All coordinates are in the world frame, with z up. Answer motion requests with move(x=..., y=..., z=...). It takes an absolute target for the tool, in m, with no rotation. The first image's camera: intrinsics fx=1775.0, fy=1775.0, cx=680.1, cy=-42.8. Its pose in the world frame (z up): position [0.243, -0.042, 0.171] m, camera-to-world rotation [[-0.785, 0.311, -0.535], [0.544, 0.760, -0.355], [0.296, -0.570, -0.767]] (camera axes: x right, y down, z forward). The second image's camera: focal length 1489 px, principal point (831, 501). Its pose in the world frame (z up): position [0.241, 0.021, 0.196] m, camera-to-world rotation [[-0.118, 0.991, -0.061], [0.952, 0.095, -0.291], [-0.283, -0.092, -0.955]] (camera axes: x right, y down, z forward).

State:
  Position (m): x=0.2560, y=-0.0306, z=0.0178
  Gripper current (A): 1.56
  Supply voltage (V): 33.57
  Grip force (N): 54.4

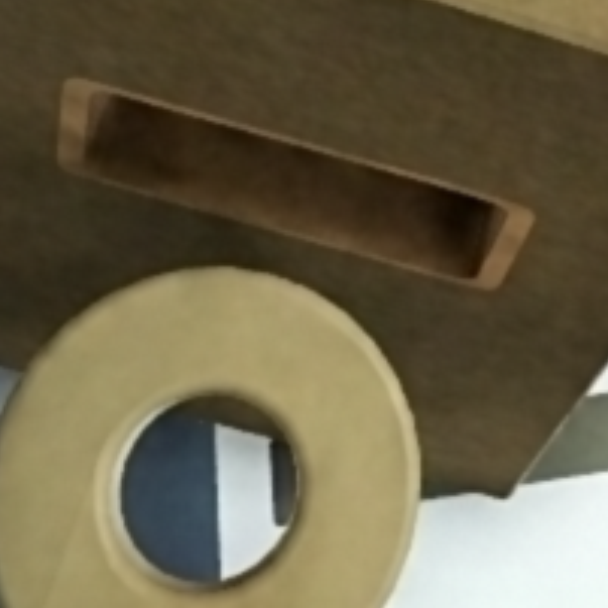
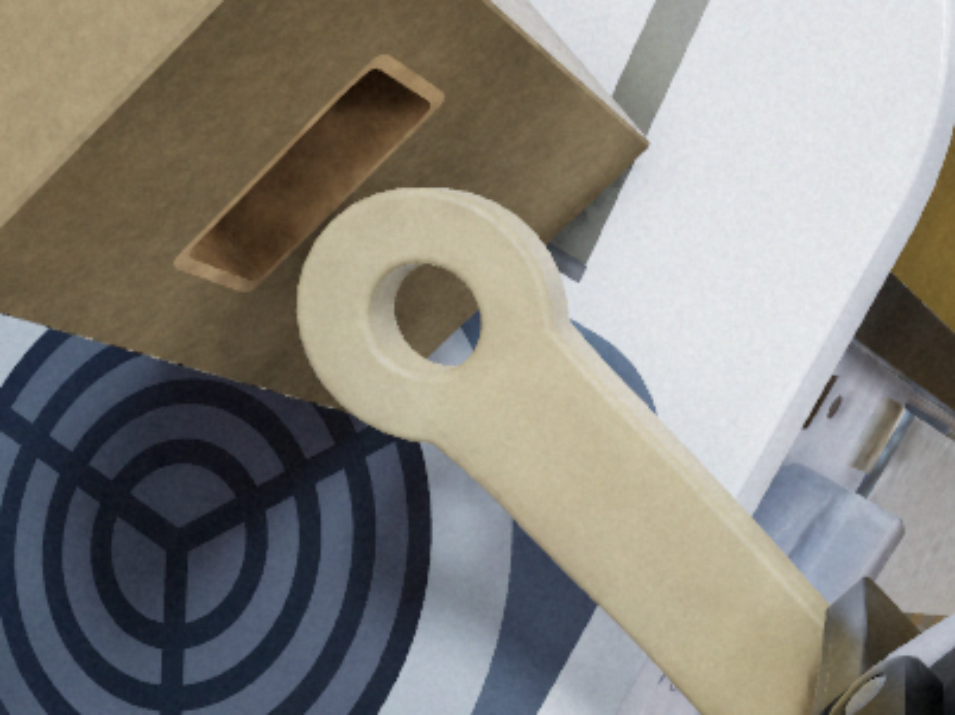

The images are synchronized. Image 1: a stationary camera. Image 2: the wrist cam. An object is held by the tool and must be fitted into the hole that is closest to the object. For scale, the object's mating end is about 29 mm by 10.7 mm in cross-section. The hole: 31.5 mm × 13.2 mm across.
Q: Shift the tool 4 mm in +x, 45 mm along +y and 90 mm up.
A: move(x=0.2600, y=0.0144, z=0.1078)

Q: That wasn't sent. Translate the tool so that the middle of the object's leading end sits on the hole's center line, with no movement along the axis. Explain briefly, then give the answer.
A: Now at x=0.2560, y=-0.0306, z=0.0178
Move by x=0.0003, y=-0.0002, z=-0.0015
x: 0.2560 + 0.0003 = 0.2563
y: -0.0306 - 0.0002 = -0.0308
z: 0.0178 - 0.0015 = 0.0163
Final answer: move(x=0.2563, y=-0.0308, z=0.0163)
